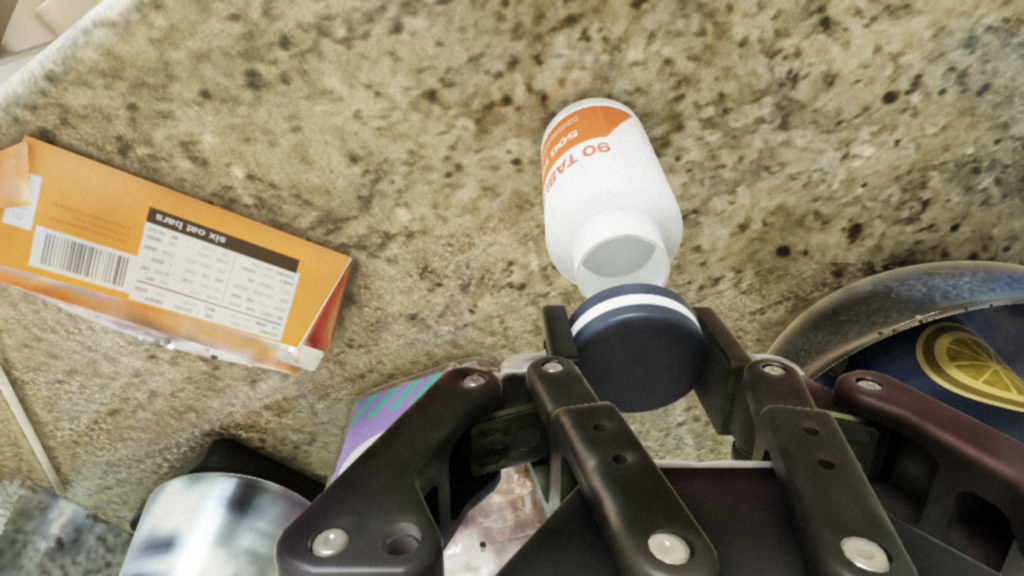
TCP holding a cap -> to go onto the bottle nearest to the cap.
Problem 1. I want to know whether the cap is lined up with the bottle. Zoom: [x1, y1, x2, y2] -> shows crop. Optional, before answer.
[500, 110, 760, 370]
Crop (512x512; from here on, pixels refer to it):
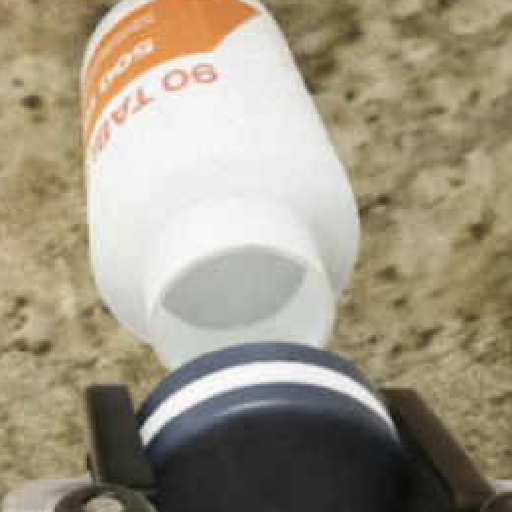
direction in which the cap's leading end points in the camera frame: [0.02, -0.60, 0.80]
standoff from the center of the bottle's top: 27 mm
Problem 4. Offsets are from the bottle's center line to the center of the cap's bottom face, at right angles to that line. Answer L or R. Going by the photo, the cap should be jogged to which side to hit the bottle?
R
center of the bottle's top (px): x=241, y=322
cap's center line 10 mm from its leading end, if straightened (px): x=265, y=489
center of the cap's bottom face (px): x=255, y=442
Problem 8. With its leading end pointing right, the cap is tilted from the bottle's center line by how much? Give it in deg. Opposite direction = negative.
0
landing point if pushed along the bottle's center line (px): x=231, y=337
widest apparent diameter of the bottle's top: 185 px
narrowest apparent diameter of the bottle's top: 143 px
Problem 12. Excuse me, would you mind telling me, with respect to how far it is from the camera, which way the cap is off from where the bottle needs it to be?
Too far from the camera
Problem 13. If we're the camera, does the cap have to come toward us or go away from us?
toward us
